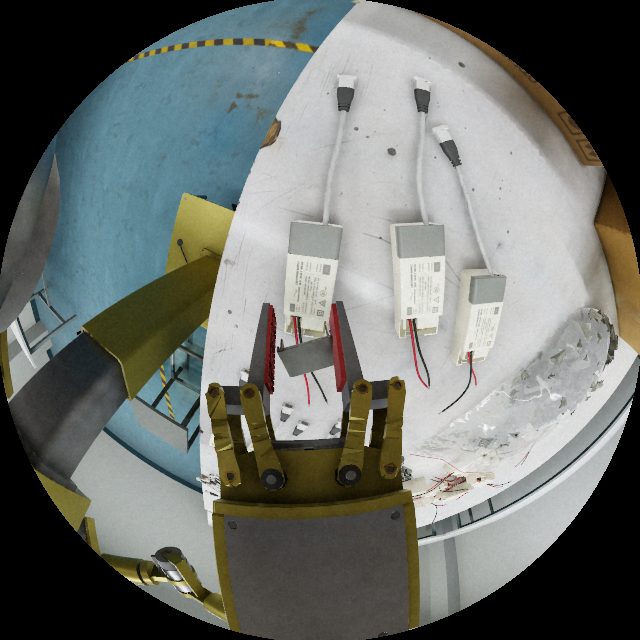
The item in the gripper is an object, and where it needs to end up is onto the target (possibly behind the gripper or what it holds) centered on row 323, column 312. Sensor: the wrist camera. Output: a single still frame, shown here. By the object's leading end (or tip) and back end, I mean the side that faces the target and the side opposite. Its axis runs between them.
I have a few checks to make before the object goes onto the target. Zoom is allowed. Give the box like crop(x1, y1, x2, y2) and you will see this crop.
crop(260, 280, 360, 380)
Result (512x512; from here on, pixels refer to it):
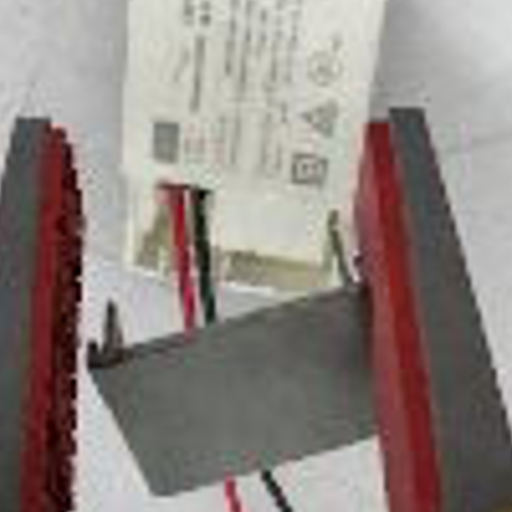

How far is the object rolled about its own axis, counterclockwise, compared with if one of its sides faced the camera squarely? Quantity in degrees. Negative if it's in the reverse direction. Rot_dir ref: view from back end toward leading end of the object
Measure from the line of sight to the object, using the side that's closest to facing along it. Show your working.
Across its leading end, its midline runs from (133, 360) to (359, 291)
Square to the camera, that would run from (125, 333) to (364, 319)
So it's rolled about 16° counterclockwise
Final answer: +16

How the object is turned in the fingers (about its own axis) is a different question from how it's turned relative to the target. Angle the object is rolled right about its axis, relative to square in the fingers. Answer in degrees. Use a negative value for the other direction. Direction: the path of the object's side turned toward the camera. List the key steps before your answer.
Across its leading end, its midline runs from (133, 360) to (359, 291)
Square in the fingers, that would run from (124, 329) to (364, 323)
So it's rolled about 18° left
Final answer: -18

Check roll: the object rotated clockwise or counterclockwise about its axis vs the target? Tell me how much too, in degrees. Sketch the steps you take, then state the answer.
Across its leading end, its midline runs from (133, 360) to (359, 291)
Matched to the target, that would run from (124, 319) to (363, 332)
So it's rolled about 24° counterclockwise
Final answer: 24° counterclockwise

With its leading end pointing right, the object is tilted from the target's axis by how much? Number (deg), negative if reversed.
-9

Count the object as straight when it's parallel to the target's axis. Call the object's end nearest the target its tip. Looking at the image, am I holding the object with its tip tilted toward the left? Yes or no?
Yes

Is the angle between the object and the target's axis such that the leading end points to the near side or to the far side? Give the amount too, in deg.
4° to the far side
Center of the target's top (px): (269, 224)
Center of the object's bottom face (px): (244, 326)
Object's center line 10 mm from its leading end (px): (247, 364)
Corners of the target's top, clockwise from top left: (214, 183), (331, 200), (322, 265), (209, 248)
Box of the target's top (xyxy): [209, 183, 331, 265]
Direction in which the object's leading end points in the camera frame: [-0.08, -0.45, 0.89]
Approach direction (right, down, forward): [0.09, -0.47, 0.88]
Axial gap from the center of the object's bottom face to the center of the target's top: 30.8 mm
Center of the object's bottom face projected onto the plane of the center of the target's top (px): (270, 225)
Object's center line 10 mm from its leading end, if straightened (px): (234, 366)
